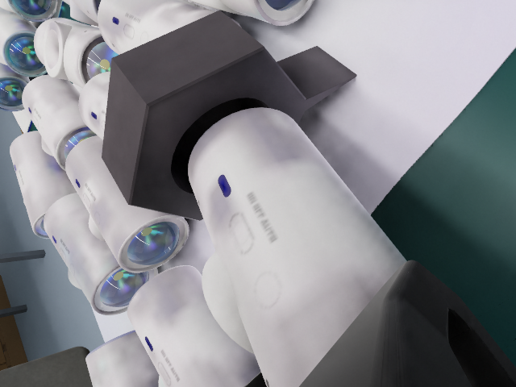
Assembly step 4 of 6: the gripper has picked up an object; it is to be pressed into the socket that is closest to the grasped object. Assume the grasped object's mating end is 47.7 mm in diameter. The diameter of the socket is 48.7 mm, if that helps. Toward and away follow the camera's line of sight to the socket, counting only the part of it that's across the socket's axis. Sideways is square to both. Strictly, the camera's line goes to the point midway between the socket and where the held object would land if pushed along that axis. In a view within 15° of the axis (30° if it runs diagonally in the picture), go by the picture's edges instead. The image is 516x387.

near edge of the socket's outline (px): (197, 118)
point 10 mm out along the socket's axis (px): (239, 165)
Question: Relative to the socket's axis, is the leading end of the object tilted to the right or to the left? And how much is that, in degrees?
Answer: 8° right
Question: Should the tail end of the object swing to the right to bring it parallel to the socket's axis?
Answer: yes
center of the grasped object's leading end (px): (246, 159)
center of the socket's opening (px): (226, 150)
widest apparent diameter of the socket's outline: 120 px
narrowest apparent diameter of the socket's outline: 74 px
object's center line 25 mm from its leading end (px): (271, 203)
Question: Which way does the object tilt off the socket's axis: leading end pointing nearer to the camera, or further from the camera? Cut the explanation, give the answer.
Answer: further
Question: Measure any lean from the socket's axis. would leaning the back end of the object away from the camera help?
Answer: yes
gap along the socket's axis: 0.009 m
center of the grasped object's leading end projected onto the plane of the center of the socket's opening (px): (233, 144)
